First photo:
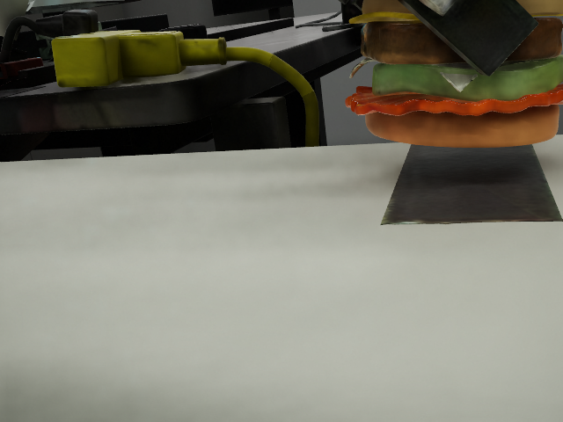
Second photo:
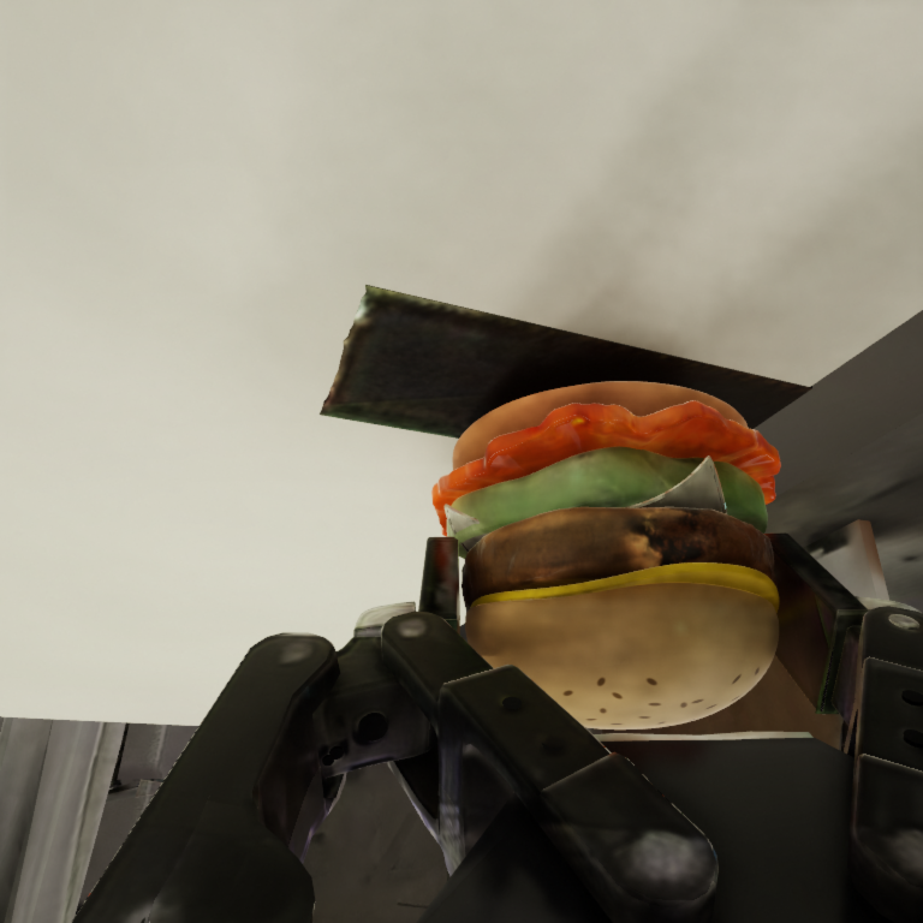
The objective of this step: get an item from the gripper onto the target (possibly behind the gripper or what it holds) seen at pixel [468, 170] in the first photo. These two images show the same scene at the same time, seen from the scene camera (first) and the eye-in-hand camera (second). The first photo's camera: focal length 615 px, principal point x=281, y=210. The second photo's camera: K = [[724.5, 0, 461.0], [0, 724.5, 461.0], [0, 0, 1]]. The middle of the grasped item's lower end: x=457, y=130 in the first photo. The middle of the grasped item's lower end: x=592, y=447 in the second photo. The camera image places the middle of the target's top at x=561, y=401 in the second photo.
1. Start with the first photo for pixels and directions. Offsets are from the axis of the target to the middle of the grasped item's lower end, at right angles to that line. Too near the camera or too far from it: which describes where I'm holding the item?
Too far from it.

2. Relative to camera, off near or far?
Far

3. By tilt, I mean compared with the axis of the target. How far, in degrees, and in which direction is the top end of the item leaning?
5° to the right

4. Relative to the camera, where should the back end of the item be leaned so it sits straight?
Toward the camera

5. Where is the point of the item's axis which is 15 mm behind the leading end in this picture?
x=459, y=90

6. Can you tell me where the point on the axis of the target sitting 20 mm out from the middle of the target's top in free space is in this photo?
x=466, y=117

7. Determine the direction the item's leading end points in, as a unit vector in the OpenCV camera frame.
[0.03, 0.96, 0.29]

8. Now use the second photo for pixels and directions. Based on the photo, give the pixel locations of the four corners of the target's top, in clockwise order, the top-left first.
x=365, y=284, x=813, y=387, x=689, y=478, x=319, y=415

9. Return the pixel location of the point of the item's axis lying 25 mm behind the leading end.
x=602, y=546

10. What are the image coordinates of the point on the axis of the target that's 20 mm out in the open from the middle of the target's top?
x=568, y=471

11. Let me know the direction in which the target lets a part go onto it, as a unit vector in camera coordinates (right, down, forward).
[-0.02, -0.87, 0.48]

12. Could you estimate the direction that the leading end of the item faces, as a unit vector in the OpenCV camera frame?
[-0.03, -0.92, 0.40]

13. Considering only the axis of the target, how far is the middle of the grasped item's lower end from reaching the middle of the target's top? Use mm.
14.3 mm

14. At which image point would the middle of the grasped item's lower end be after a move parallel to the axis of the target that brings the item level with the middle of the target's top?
x=586, y=398

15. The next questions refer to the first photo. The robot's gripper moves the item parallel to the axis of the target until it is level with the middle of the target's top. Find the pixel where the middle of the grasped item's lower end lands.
x=459, y=167
